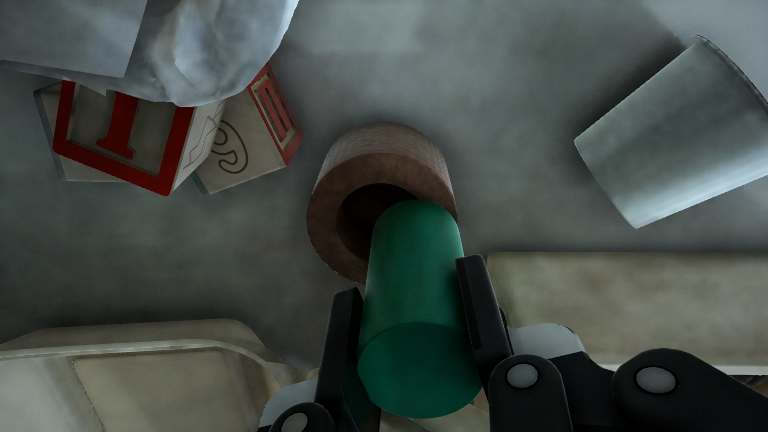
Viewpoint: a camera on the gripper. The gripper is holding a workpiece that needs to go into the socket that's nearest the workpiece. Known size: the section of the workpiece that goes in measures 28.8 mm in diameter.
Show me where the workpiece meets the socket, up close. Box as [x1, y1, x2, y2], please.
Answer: [200, 82, 550, 432]
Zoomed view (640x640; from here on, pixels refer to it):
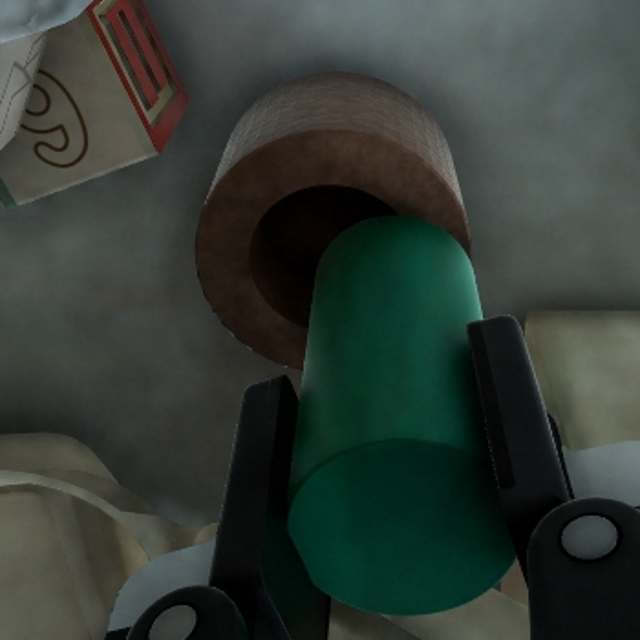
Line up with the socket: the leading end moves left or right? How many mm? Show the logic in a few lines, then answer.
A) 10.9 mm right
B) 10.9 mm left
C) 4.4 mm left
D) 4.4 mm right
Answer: Leading end at (394, 285), socket at (332, 262)
Gap along the axis ≈ 0.4 mm
Pushed straight in, it lands at (394, 284)
Its miss has a component of 61.4 px right
Scale that way ≈ 5.62 px/mm
Offset = 61.4 / 5.62 = 10.9 mm
Answer: B
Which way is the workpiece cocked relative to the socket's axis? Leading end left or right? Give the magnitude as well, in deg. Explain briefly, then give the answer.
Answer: Leading end at (394, 285)
50 mm back along its center line: (404, 478)
If it were straight, that would be at (407, 478)
The difference has a component of 3.4 px left
At about 7.78 px/mm, that's 3.4 / 7.78 = 0.4 mm
Its tail end leans asin(0.4 / 50) = 0° that way
Answer: 0°
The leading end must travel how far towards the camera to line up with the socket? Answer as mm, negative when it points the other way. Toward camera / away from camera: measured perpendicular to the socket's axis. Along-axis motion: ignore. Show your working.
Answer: Leading end at (394, 285), socket at (332, 262)
Gap along the axis ≈ 0.4 mm
Pushed straight in, it lands at (394, 284)
Its miss has a component of 23.0 px farther from the camera
Scale that way ≈ 4.92 px/mm
Offset = 23.0 / 4.92 = 4.7 mm
Answer: 4.7
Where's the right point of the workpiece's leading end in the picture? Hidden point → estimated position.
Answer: (475, 285)
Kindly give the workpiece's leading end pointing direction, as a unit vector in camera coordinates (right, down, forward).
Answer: [0.03, -0.46, 0.89]
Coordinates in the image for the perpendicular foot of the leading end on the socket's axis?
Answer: (332, 263)
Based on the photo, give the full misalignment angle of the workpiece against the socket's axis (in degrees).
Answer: 0°
